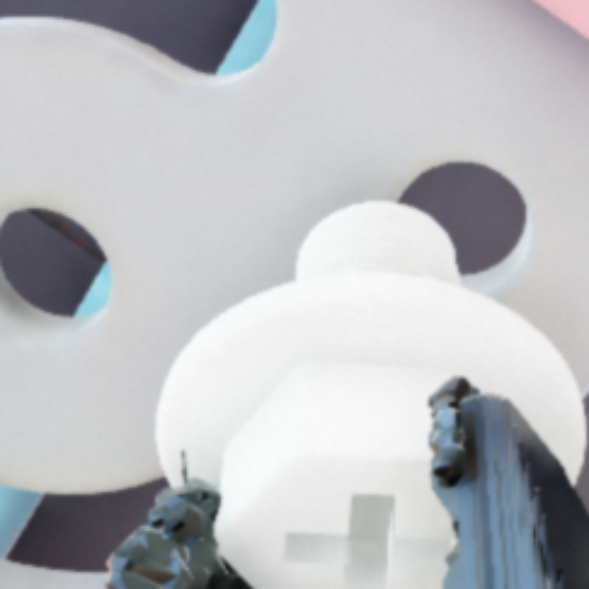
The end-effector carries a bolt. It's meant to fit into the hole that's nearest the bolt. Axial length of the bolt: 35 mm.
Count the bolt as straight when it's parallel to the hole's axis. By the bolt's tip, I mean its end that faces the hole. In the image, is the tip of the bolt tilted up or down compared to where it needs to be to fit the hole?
up

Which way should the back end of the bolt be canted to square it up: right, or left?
It should be canted left.

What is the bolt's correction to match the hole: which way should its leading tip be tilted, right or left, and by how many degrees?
Right, 2 degrees

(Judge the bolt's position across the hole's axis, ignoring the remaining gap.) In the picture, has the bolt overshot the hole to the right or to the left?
It has overshot to the left.

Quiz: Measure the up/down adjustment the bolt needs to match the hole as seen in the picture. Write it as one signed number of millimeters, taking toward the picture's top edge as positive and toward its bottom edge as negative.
-3.0 mm

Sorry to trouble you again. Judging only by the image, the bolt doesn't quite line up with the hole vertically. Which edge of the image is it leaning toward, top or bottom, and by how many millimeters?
Top, 3.0 mm
